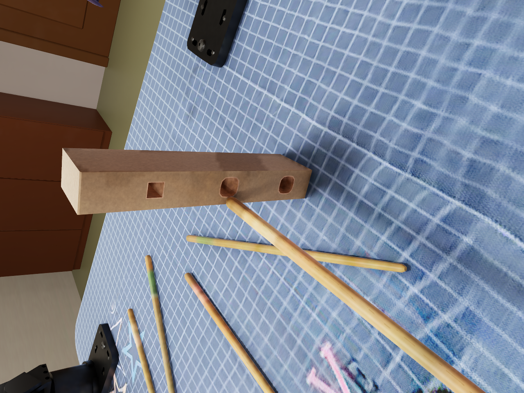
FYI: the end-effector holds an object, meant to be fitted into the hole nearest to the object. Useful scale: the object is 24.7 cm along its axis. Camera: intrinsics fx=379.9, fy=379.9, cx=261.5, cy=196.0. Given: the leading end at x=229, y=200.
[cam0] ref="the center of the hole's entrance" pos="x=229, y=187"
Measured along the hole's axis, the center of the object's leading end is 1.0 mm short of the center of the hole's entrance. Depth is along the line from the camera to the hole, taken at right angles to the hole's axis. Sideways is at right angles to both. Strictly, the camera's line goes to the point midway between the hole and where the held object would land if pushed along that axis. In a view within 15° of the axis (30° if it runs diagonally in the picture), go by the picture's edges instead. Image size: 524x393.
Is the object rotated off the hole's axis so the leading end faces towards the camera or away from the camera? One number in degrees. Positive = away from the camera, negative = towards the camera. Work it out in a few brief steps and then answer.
If it were straight, the object would be seen about 41° from end-on
It's seen about 41° from end-on
Its tail end leans 41 - 41 = 0°
=> 0
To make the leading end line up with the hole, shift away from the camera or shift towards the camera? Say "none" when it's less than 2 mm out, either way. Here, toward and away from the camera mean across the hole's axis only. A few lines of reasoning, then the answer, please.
Leading end at x=229, y=200, hole at x=229, y=187
Gap along the axis ≈ 1.0 mm
Pushed straight in, it lands at x=228, y=200
Its miss has a component of 6.9 px away from the camera
Scale that way ≈ 1.2 px/mm
Offset = 6.9 / 1.2 = 5.8 mm
=> towards
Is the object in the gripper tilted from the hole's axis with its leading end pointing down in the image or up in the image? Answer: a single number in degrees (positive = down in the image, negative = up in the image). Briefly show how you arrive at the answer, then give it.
Leading end at x=229, y=200
50 mm back along its center line: x=276, y=238
If it were straight, that would be at x=278, y=237
The difference has a component of 1.6 px down in the image
At about 1.85 px/mm, that's 1.6 / 1.85 = 0.9 mm
Its tail end leans asin(0.9 / 50) = 1° that way, so its leading end points up in the image
=> -1
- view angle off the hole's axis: 40°
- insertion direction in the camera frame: [-0.59, -0.39, 0.71]
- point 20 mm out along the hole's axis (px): x=247, y=200
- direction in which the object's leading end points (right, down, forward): [-0.57, -0.40, 0.72]
